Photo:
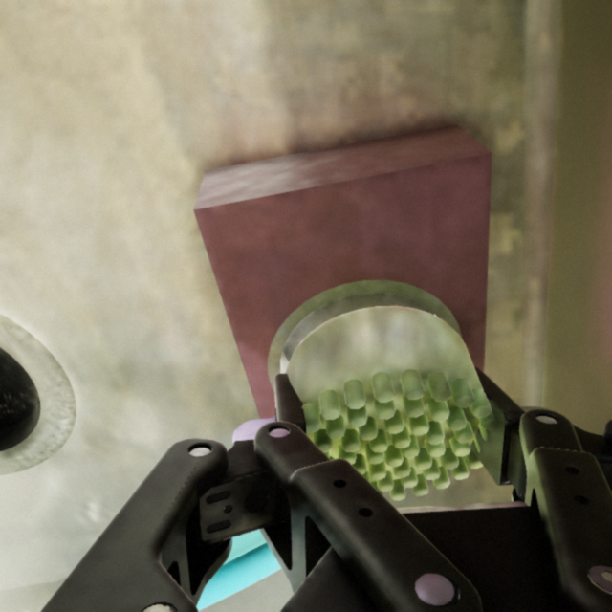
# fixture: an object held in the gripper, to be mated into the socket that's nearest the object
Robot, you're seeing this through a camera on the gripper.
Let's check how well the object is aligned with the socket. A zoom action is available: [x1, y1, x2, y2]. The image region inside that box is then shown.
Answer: [190, 210, 520, 540]
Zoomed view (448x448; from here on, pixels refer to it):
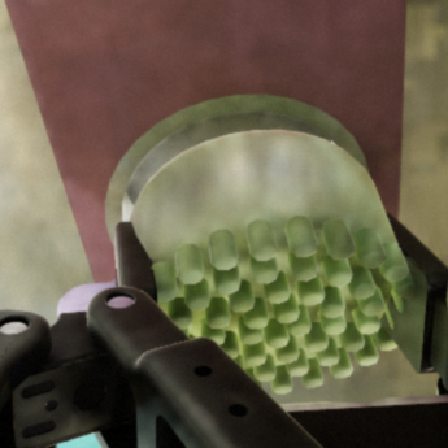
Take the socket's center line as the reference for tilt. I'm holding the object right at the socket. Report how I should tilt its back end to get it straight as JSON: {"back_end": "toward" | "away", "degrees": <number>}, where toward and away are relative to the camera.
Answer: {"back_end": "toward", "degrees": 9.8}
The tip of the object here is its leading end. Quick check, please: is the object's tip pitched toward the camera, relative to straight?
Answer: Yes
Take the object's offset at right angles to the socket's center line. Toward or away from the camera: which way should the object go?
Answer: Away from the camera
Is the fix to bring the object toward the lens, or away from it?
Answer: Away from the lens, 8.1 mm.
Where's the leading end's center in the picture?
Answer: (249, 208)
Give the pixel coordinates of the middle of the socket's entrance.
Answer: (237, 208)
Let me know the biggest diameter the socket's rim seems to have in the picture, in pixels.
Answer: 233 px
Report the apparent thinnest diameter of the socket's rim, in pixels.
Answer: 176 px
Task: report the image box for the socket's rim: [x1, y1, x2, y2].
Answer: [122, 110, 352, 289]
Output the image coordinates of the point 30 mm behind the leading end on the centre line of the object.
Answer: (271, 313)
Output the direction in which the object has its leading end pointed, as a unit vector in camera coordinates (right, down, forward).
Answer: [-0.07, -0.69, 0.72]
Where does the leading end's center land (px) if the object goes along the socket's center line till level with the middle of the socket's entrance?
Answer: (242, 183)
